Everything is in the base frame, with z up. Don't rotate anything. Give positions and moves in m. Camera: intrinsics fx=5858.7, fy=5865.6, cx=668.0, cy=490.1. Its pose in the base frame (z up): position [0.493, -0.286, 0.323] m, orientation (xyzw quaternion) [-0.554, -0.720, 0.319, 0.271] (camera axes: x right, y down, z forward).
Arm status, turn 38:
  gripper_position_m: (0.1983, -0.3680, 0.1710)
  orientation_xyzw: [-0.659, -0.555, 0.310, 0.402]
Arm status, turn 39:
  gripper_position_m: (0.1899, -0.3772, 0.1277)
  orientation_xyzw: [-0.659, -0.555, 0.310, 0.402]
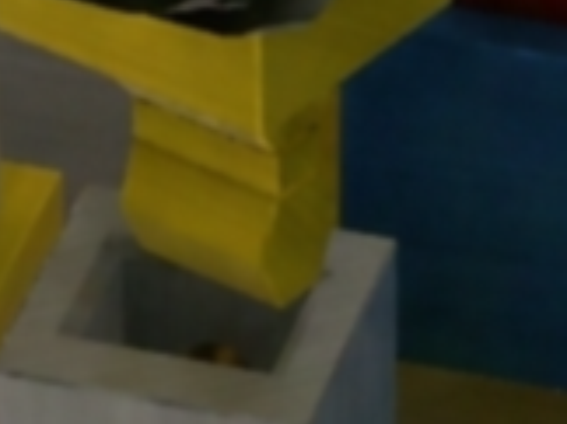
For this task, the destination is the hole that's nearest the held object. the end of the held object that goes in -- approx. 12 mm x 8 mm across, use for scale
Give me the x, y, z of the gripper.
(0.1899, -0.3772, 0.1277)
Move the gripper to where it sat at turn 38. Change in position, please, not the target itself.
(0.0084, 0.0092, 0.0433)
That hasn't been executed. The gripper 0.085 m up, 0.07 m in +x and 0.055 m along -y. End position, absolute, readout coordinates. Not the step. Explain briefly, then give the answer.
Now at (0.1899, -0.3772, 0.1277)
Move by (0.0700, -0.0550, 0.0850)
x: 0.1899 + 0.0700 = 0.2599
y: -0.3772 - 0.0550 = -0.4322
z: 0.1277 + 0.0850 = 0.2127
So: (0.2599, -0.4322, 0.2127)
